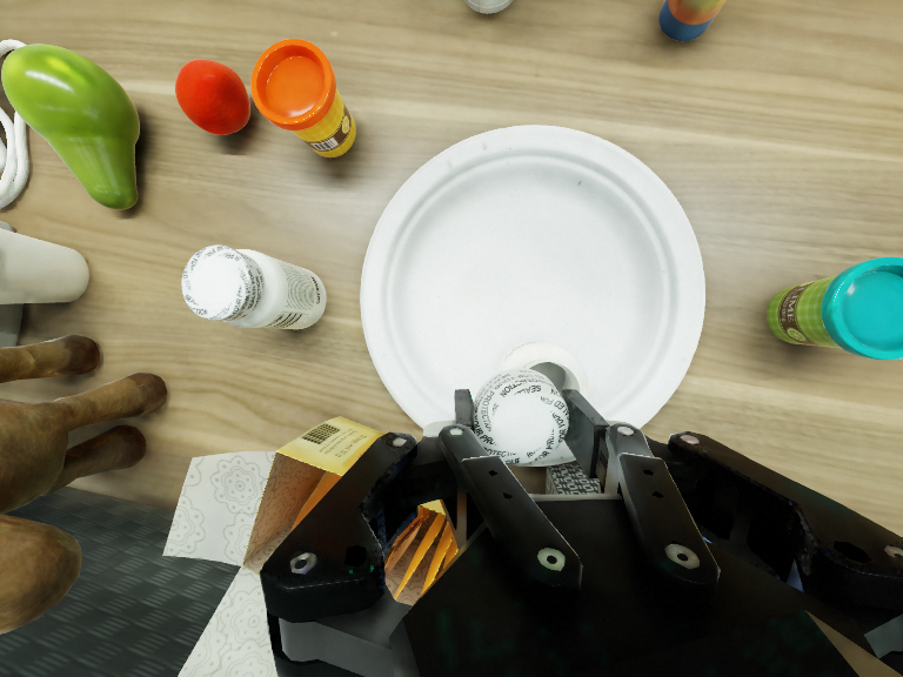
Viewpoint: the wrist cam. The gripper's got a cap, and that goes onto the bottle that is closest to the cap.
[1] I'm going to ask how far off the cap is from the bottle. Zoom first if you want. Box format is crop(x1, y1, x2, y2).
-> crop(440, 300, 660, 520)
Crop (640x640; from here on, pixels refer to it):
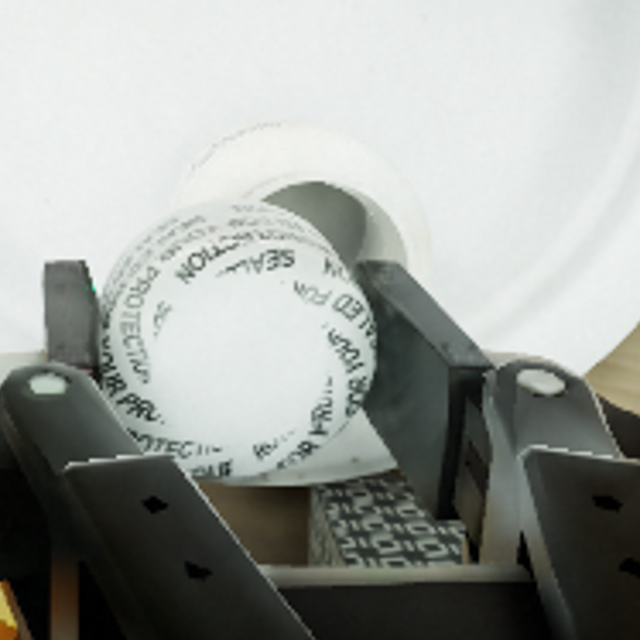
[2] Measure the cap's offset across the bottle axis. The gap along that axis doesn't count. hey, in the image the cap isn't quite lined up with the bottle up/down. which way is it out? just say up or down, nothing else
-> down
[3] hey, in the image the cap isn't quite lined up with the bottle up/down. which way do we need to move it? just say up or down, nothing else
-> up
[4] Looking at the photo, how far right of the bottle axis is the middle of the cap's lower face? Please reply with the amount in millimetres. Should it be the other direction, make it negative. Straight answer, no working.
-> -15.4
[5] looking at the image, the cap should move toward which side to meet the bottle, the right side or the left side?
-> the right side
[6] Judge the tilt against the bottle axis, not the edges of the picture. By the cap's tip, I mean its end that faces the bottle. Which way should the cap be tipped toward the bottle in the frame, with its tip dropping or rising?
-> dropping
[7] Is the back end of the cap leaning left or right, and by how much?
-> Right, 7°
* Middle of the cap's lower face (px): (222, 307)
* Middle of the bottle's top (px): (317, 269)
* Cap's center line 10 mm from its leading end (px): (234, 340)
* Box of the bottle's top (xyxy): [217, 172, 418, 367]
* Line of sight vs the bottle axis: 12 degrees
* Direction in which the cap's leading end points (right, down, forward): [0.00, -0.32, 0.95]
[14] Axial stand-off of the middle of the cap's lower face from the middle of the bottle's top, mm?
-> Hard to tell from nearly end-on: roughly 0 to 14 mm. A look from the side would settle it.
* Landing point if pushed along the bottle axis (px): (220, 300)
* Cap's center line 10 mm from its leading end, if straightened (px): (226, 320)
